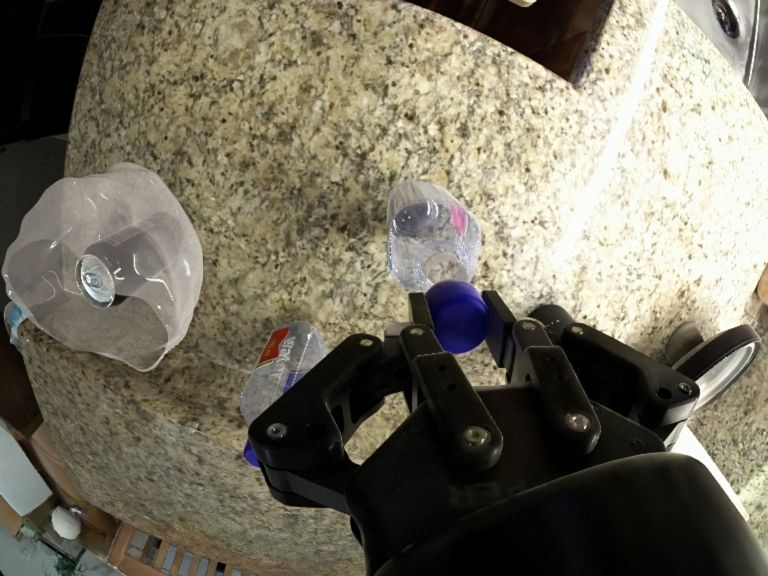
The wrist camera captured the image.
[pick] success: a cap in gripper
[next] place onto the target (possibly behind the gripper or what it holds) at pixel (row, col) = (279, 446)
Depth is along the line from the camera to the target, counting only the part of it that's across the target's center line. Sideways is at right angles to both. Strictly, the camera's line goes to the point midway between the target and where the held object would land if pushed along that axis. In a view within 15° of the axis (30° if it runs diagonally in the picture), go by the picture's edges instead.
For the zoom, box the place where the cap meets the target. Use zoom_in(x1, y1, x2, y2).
zoom_in(400, 230, 530, 360)
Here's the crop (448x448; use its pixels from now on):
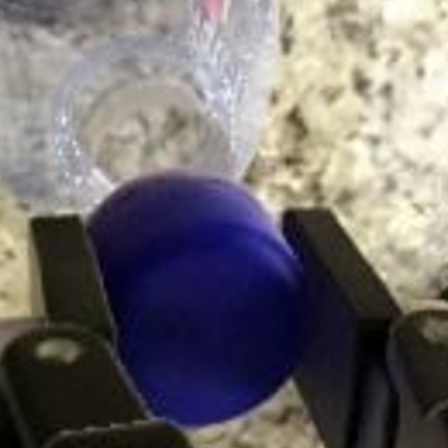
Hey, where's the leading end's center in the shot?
[176, 268]
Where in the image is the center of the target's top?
[160, 169]
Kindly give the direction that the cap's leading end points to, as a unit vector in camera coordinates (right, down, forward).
[0.00, -0.35, 0.94]
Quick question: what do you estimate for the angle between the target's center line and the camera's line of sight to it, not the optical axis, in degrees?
26 degrees
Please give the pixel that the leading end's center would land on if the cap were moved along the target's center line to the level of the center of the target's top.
[150, 199]
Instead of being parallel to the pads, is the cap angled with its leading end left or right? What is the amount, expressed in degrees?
0 degrees
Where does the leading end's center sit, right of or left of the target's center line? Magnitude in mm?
Left, 3.3 mm
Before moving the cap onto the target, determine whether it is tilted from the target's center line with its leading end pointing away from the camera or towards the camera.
Away
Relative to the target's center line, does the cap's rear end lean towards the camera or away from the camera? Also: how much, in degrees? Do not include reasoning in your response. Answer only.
Towards, 4 degrees
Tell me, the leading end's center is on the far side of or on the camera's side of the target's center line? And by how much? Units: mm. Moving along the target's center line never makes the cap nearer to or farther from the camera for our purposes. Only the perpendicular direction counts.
Far side, 4.3 mm
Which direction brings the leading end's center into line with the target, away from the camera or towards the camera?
Towards
